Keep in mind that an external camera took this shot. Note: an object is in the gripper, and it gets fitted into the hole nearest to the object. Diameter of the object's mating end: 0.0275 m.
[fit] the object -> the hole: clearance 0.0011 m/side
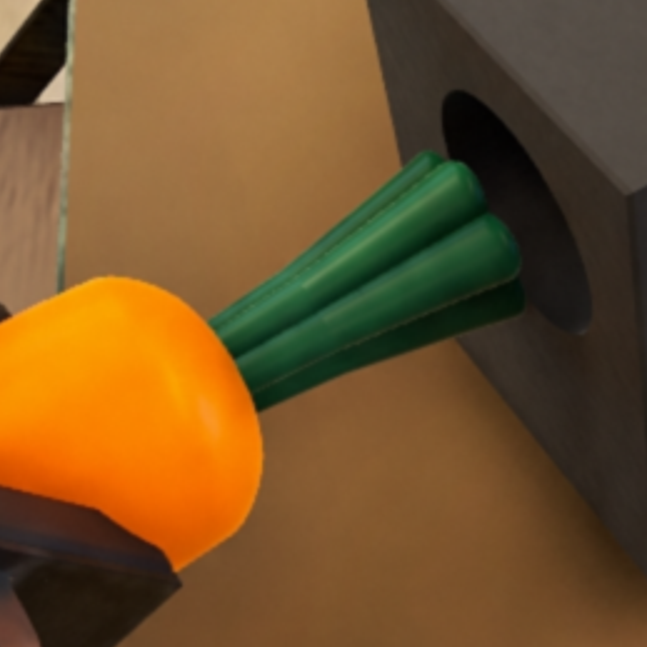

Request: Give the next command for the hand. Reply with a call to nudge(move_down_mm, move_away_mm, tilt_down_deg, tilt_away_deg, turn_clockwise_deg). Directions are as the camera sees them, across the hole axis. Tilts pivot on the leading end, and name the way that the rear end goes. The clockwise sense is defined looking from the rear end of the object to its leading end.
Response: nudge(0.4, 1.9, -1, 1, 0)
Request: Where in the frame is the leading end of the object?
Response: (485, 224)
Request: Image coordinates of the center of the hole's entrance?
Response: (514, 213)
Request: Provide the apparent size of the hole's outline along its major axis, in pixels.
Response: 276 px
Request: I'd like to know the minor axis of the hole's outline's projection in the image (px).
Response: 80 px
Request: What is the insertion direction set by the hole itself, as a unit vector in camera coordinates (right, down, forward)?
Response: [0.86, -0.46, 0.23]
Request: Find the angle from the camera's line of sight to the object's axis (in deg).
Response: 73 degrees
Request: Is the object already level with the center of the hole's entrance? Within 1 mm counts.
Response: No
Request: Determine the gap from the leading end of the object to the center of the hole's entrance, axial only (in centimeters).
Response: 0.40 cm
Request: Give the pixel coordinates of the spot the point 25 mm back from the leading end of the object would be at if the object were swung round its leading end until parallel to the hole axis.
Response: (282, 336)
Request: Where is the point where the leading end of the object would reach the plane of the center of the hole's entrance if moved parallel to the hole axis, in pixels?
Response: (517, 207)
